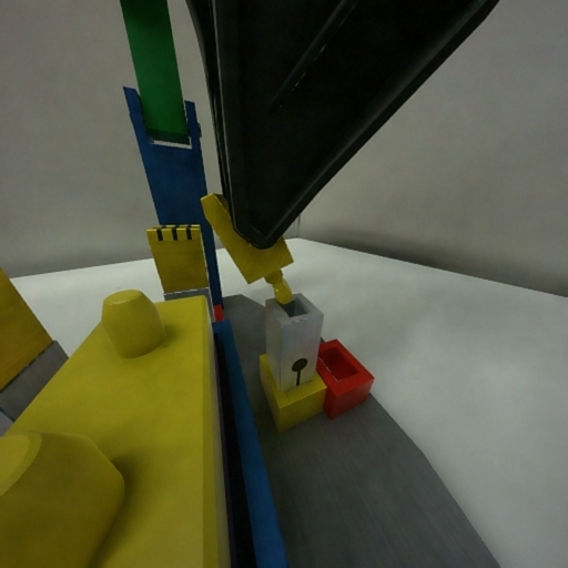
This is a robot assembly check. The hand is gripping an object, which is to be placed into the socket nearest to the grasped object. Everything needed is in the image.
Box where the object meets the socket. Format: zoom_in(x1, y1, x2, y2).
zoom_in(220, 210, 340, 330)
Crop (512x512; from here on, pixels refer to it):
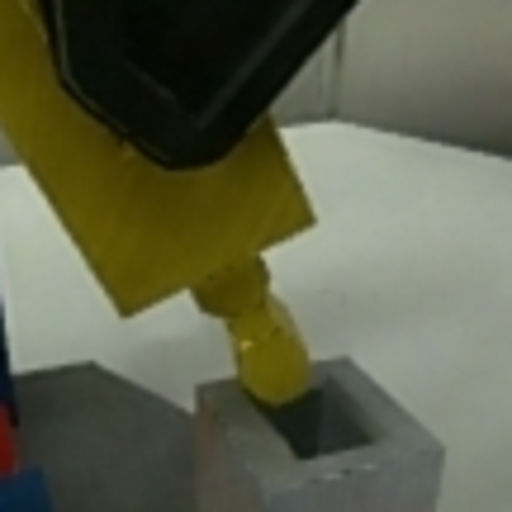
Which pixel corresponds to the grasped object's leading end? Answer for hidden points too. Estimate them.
(280, 373)
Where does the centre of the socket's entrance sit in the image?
(313, 412)
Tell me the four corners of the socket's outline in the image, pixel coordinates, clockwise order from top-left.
(246, 390), (325, 374), (386, 437), (298, 458)
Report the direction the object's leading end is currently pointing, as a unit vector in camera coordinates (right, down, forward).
[0.39, 0.78, 0.48]
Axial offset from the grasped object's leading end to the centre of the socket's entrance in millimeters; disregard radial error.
2.4 mm
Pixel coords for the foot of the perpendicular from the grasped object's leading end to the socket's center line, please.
(314, 394)
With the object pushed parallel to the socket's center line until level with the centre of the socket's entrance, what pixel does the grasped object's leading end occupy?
(280, 390)
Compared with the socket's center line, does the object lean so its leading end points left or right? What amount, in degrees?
right, 25°
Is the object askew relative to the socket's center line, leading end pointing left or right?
right
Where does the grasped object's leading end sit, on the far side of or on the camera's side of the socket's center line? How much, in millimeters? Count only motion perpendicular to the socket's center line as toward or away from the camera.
far side, 4.4 mm
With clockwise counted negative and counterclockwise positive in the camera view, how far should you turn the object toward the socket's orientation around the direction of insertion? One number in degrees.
+13°
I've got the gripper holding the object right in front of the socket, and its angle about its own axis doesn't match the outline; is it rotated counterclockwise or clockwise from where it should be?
It's rotated 13° clockwise from where it should be.
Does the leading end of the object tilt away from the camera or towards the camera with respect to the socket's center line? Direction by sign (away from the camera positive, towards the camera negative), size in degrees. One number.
8
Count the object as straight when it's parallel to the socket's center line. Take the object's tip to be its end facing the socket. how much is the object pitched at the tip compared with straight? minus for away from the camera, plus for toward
-8°
